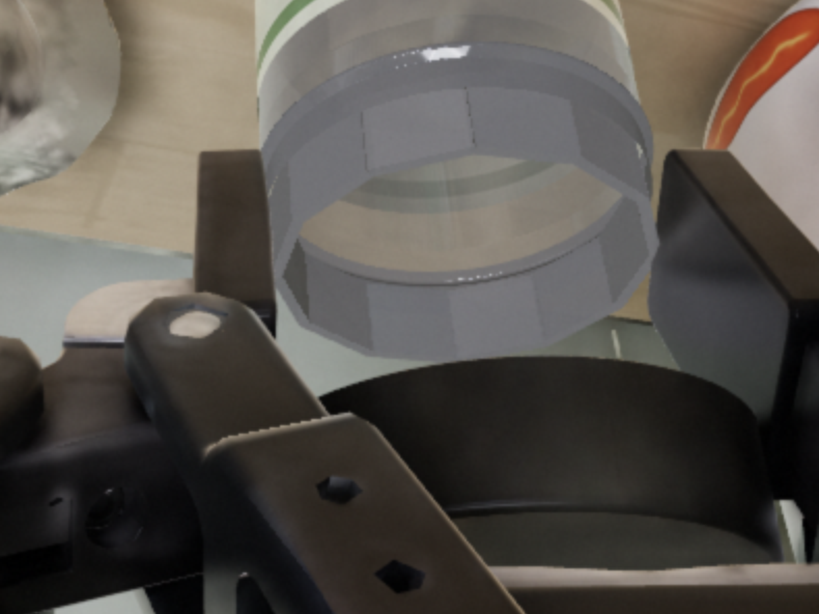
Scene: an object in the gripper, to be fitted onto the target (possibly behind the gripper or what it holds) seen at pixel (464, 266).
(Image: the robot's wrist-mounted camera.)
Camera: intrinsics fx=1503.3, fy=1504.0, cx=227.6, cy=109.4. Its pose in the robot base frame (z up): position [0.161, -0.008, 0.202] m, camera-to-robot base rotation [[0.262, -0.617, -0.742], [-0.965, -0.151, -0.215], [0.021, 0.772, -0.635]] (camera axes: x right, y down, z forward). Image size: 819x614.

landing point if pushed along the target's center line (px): (466,237)
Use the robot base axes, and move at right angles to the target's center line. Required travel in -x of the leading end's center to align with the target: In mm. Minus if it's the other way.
5.5
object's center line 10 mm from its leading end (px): (510,556)
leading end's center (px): (498,457)
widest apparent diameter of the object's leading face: 510 px
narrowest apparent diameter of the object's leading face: 178 px
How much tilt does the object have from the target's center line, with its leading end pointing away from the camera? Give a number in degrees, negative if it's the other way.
-6.0
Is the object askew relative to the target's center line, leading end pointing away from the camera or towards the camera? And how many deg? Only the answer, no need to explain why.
towards, 6.0°
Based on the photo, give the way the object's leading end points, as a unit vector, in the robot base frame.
[0.10, 0.02, -0.99]
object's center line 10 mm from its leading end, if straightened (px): (512,552)
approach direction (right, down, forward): [-0.02, -0.77, 0.63]
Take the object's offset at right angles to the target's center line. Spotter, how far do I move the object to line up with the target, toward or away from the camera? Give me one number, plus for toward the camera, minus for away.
-5.9 mm
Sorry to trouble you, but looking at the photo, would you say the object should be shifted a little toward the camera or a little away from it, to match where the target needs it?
away
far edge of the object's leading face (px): (509,533)
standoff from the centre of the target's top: 26.7 mm
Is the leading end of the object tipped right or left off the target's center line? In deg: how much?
right, 1.5°
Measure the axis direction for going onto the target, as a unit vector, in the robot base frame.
[0.00, 0.00, -1.00]
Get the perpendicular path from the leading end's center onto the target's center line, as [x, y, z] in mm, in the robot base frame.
[-5.5, -2.0, 0.0]
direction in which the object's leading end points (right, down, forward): [-0.02, -0.84, 0.55]
